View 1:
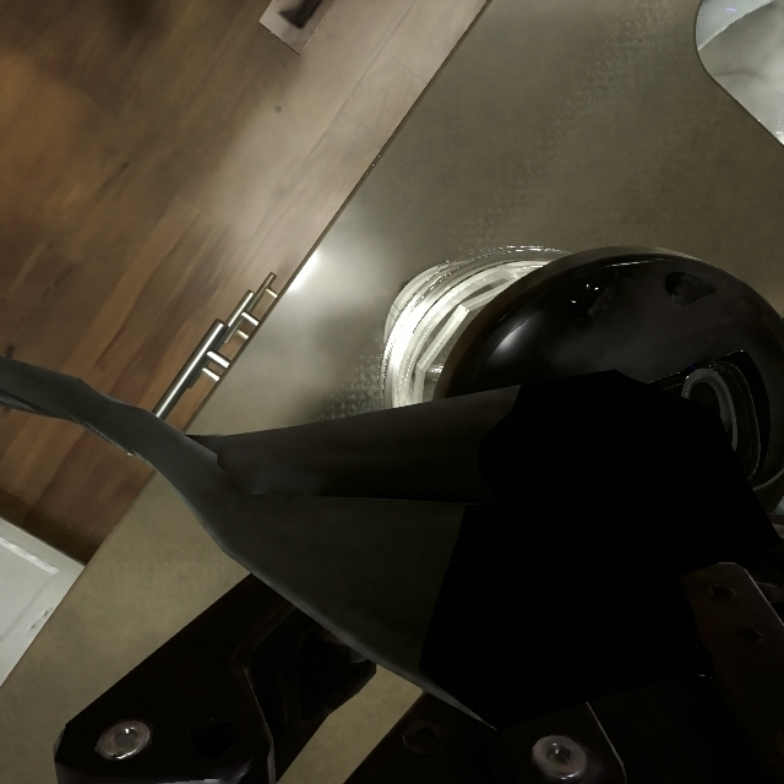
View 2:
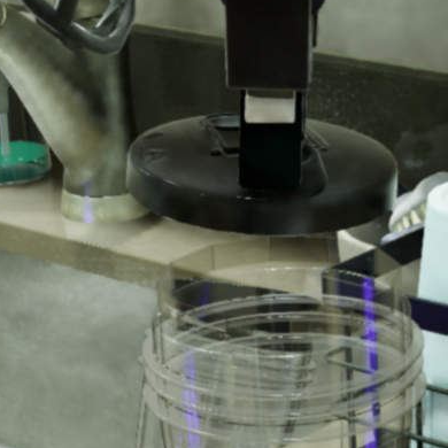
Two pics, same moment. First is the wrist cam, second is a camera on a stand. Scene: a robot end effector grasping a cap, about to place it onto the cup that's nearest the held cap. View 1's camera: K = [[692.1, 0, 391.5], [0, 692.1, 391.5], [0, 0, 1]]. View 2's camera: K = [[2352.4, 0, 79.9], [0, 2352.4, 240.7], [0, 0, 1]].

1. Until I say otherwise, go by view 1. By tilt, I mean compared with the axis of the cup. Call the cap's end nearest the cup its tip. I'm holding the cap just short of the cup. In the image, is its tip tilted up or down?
Up
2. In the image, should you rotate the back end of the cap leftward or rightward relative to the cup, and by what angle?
Rightward, 2°
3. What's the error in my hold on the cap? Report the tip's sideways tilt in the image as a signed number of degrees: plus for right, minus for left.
2°
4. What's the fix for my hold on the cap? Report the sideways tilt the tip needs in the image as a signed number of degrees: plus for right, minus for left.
-2°
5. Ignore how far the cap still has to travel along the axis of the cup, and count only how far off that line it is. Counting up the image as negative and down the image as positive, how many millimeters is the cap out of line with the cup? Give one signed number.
-5.5 mm
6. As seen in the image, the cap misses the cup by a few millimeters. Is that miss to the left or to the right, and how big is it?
To the right, 4.8 mm
